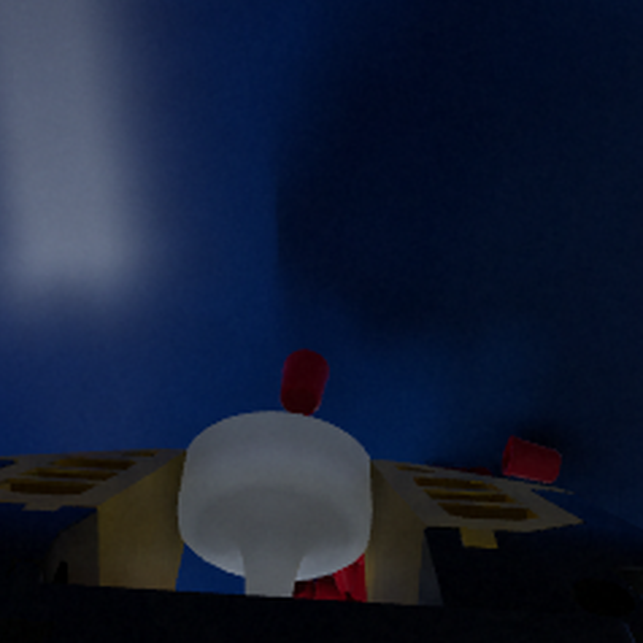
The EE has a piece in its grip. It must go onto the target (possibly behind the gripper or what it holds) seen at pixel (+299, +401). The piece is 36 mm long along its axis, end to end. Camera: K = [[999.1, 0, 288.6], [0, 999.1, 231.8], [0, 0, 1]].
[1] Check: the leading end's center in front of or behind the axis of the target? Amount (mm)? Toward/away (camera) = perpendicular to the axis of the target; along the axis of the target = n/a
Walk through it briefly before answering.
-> Leading end at (278, 472), target at (299, 401)
Gap along the axis ≈ 7.7 mm
Pushed straight on, it lands at (284, 445)
Its miss has a component of 46.3 px away from the viewer
Scale that way ≈ 4.81 px/mm
Offset = 46.3 / 4.81 = 9.6 mm
So: Behind, 9.6 mm

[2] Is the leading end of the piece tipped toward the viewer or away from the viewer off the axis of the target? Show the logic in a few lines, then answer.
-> Leading end at (278, 472)
20 mm back along its center line: (269, 581)
If it were straight, that would be at (260, 555)
The difference has a component of 27.5 px away from the viewer
At about 5.1 px/mm, that's 27.5 / 5.1 = 5.4 mm
Its tail end leans asin(5.4 / 20) = 16° that way, so its leading end points toward the viewer
So: Toward

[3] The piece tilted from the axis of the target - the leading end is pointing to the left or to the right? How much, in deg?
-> Left, 7°

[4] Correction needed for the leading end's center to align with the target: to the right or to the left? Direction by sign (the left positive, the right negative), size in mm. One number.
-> -0.8

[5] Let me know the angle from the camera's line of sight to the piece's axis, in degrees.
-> 54°

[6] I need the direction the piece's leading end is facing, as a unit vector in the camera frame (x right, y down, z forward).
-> [0.06, -0.65, 0.76]

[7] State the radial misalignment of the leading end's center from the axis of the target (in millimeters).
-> 9.7 mm
